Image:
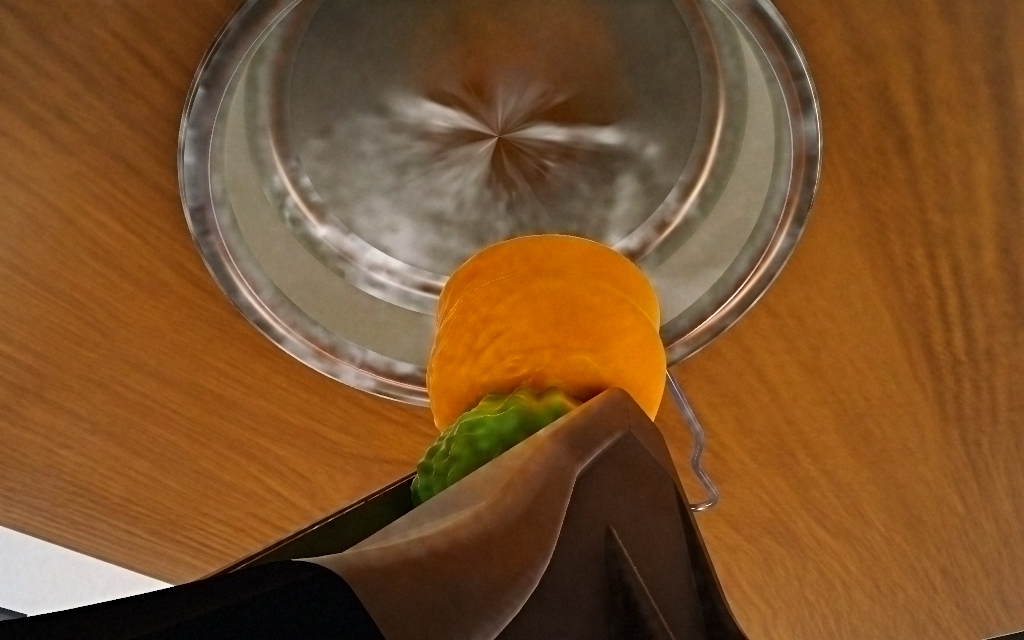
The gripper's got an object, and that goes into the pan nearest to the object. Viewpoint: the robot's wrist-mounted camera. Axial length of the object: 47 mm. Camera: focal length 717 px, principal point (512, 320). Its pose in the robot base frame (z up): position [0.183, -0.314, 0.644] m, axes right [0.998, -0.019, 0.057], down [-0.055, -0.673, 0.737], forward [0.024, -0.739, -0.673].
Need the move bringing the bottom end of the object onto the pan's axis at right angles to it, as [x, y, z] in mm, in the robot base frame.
[-6.2, 16.5, 0.0]
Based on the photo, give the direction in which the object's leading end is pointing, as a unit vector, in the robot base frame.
[0.09, -0.09, -0.99]
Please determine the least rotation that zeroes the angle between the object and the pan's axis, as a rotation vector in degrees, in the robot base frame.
[5, 5, 0]
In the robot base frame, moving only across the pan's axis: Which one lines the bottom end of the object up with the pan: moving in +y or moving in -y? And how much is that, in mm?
16 mm +y
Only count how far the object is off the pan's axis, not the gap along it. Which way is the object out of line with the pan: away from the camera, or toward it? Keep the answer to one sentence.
It is out of line away from the camera.
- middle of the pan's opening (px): (506, 235)
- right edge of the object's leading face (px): (658, 315)
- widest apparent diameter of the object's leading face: 221 px
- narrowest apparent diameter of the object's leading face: 162 px
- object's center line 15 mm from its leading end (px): (546, 386)
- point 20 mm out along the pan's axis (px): (513, 330)
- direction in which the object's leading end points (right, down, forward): [0.03, -0.68, 0.74]
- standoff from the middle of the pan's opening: 4 mm
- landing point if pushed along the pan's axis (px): (544, 305)
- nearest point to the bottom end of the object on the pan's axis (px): (507, 251)
